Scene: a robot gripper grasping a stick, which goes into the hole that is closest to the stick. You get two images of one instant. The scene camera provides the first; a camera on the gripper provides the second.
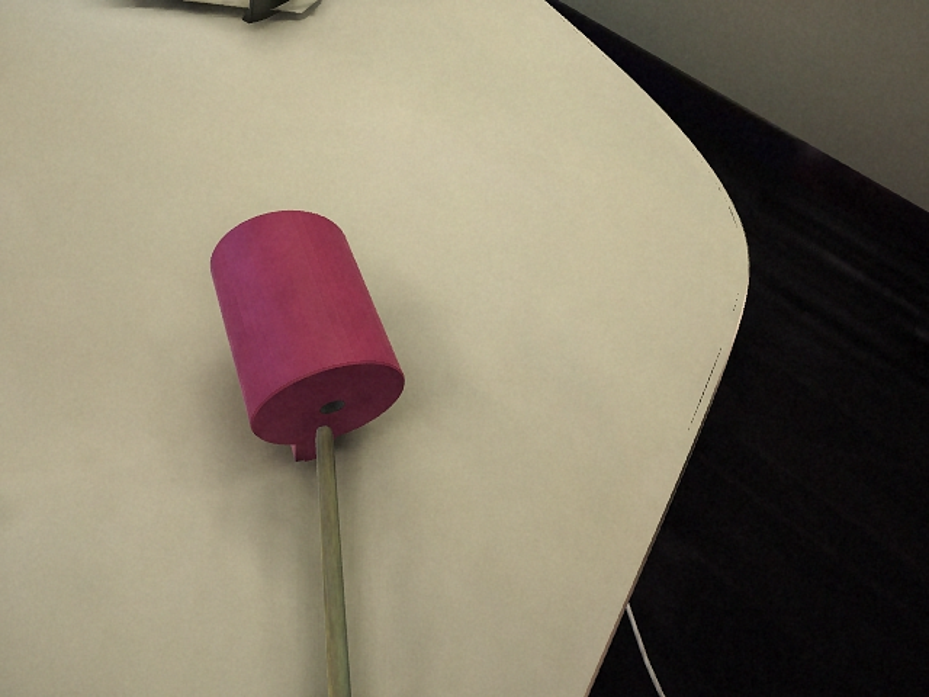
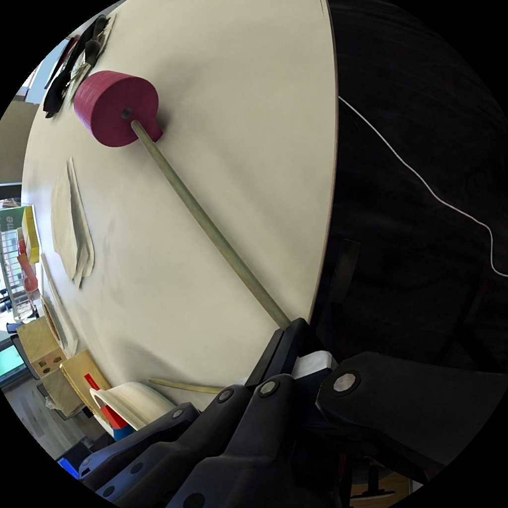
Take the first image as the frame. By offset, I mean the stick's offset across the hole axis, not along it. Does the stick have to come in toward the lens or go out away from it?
in
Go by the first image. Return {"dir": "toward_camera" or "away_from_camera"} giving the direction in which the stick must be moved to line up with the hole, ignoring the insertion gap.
{"dir": "toward_camera"}
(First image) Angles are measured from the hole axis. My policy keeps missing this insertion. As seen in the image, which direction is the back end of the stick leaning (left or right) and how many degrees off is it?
Left, 13 degrees
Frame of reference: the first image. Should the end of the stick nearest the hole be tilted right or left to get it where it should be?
left
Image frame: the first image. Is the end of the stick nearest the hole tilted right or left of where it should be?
right
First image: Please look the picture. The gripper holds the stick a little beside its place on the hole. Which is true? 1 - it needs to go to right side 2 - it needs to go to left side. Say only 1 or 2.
1
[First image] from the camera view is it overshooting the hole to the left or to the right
to the left
